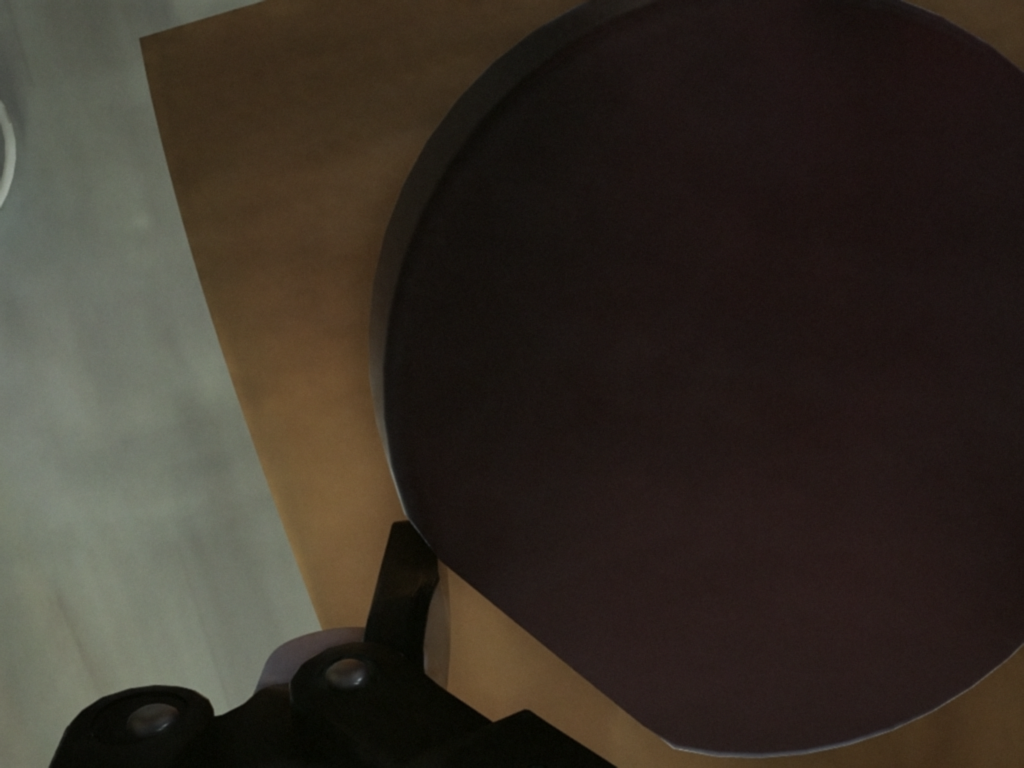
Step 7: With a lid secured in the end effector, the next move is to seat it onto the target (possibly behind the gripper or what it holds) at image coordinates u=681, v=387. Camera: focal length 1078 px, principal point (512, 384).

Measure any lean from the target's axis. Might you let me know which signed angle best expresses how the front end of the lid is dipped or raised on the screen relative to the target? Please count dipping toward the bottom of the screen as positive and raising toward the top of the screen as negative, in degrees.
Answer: -5°
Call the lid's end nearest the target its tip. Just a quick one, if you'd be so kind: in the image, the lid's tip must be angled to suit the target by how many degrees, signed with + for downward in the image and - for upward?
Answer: +5°
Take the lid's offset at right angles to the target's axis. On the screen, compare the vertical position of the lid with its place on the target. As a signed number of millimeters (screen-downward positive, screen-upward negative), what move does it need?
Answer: +10.5 mm
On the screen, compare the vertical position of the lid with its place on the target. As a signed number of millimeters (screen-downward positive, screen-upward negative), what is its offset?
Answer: -10.5 mm
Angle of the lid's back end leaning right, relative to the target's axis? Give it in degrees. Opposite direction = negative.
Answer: -5
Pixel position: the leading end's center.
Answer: (718, 365)
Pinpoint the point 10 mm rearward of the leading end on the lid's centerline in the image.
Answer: (735, 387)
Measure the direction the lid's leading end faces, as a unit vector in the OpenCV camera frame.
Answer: [-0.03, -0.30, 0.95]
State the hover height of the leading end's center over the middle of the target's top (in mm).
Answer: 33.5 mm
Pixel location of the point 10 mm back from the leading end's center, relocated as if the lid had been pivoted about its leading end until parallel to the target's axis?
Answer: (741, 380)
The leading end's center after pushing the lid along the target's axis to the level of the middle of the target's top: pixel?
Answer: (658, 326)
